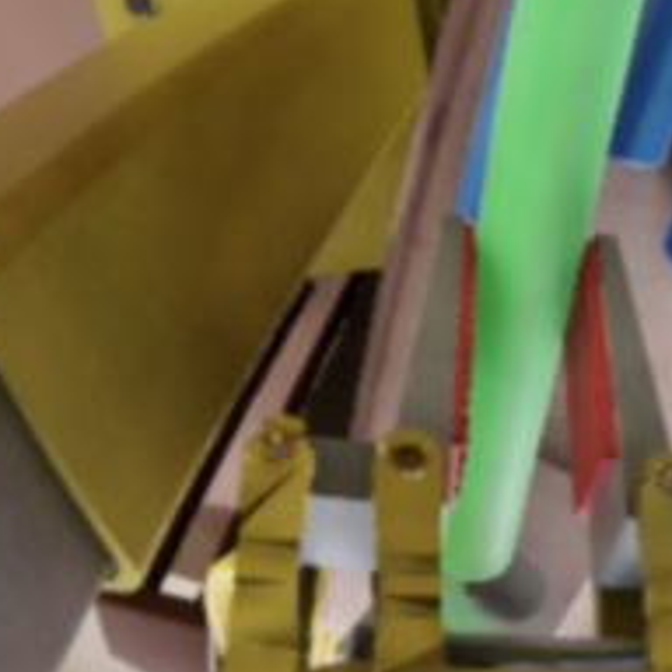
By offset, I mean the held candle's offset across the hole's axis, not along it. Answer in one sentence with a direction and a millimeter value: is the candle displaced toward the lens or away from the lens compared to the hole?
It is displaced 4.9 mm toward the lens.
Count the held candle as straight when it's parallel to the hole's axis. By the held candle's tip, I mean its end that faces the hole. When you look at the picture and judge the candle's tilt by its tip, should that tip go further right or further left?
The tip should go further left.
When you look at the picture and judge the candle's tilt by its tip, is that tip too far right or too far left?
The tip is too far right.
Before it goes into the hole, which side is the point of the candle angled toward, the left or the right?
It's angled toward the right.
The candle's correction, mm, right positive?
12.9 mm
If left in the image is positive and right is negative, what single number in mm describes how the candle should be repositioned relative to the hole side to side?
-12.9 mm
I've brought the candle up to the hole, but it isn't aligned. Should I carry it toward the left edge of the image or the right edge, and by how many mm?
The right edge, 12.9 mm
